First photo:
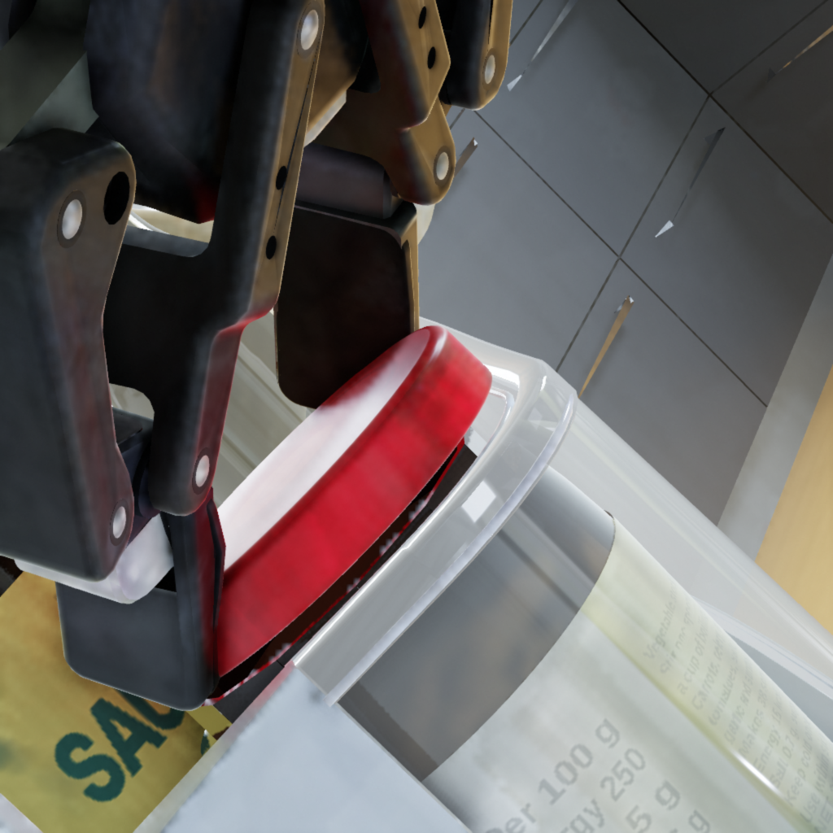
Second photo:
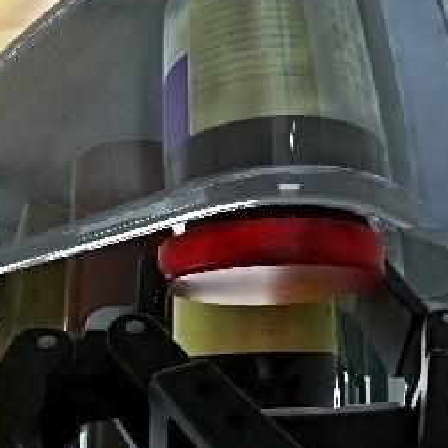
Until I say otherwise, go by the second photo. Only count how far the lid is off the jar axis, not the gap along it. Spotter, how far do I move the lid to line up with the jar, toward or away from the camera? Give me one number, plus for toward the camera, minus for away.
-3.2 mm
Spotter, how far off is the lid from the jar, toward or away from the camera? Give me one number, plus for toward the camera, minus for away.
+3.2 mm
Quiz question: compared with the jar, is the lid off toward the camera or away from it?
Toward it
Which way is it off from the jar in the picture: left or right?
Left
